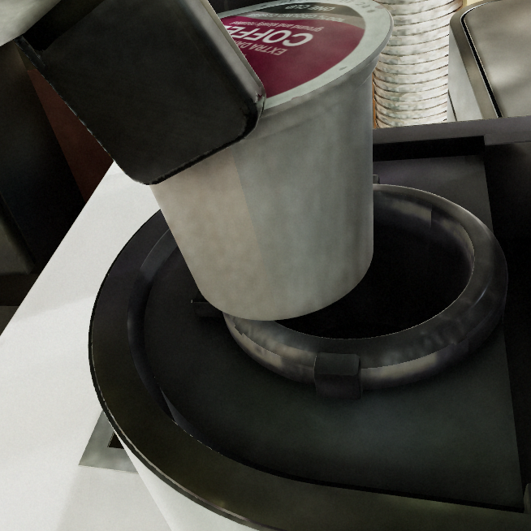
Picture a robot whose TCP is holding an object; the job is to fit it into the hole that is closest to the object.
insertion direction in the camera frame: [0.25, 0.74, 0.62]
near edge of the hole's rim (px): (369, 337)
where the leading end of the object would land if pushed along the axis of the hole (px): (282, 264)
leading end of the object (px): (281, 259)
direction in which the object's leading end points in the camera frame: [0.28, 0.75, 0.60]
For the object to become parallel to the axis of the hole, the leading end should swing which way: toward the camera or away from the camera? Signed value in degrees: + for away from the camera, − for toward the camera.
1
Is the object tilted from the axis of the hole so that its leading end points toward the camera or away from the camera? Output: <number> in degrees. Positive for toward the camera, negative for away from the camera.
1
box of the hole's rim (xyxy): [241, 191, 471, 335]
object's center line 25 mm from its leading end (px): (257, 156)
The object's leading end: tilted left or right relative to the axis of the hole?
right
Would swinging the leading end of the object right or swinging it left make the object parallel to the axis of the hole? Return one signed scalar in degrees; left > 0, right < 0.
2
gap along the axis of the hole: 0.15 cm
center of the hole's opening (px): (350, 254)
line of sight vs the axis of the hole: 50°
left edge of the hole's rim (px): (241, 271)
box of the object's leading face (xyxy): [196, 207, 374, 323]
